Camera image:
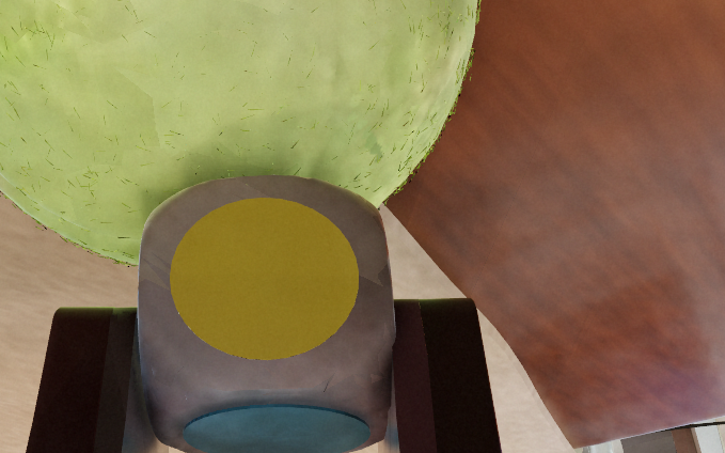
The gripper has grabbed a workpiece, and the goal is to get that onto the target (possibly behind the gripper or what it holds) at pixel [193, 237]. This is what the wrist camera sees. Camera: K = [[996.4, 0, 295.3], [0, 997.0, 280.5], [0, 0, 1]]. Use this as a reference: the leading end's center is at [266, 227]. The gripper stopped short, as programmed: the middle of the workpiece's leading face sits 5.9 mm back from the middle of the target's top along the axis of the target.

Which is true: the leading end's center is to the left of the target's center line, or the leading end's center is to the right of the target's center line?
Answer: right

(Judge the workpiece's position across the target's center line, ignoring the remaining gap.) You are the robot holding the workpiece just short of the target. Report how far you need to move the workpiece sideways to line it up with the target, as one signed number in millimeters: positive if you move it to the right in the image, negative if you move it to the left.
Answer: -7.0 mm

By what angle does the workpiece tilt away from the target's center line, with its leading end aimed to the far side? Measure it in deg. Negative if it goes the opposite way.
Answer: -0.9

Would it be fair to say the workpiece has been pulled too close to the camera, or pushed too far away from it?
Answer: pulled

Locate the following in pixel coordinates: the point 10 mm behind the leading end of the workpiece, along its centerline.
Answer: [267, 329]

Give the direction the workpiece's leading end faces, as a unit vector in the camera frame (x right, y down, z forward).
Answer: [-0.03, -0.89, 0.45]

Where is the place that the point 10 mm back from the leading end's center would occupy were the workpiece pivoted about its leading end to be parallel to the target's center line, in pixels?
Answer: [267, 328]

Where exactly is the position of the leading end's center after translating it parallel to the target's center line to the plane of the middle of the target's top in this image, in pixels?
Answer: [265, 173]
